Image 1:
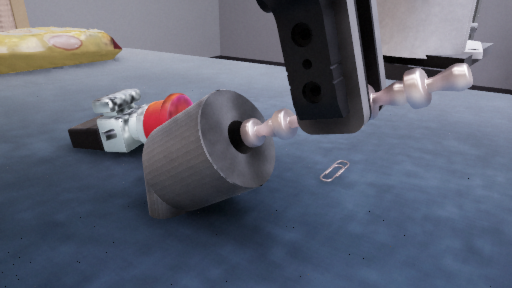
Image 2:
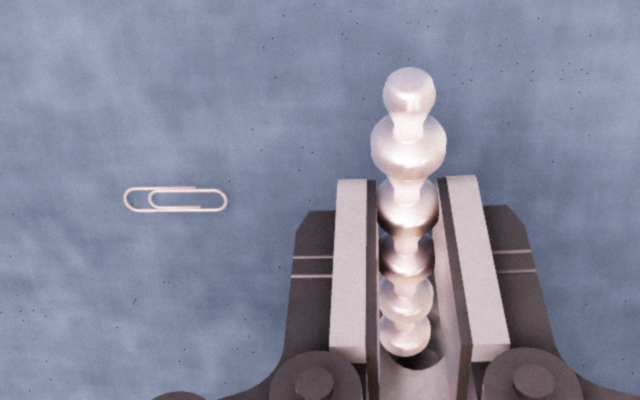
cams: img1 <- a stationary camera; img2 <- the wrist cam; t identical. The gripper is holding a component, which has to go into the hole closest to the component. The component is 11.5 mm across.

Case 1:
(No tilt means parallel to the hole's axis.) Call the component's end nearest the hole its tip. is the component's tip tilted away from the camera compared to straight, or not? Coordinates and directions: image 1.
yes

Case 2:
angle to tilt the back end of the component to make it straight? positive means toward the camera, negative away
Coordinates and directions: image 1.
-3°

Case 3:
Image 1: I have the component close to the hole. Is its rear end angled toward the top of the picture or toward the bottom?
Bottom

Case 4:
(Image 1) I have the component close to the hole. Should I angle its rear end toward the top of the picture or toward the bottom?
Top

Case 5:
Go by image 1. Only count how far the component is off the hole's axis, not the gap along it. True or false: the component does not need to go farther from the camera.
True

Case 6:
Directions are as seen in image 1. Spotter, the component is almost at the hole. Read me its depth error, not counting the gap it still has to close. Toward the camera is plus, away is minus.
-2.7 mm

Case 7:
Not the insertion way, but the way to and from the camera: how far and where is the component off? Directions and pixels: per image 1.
2.7 mm too far from the camera
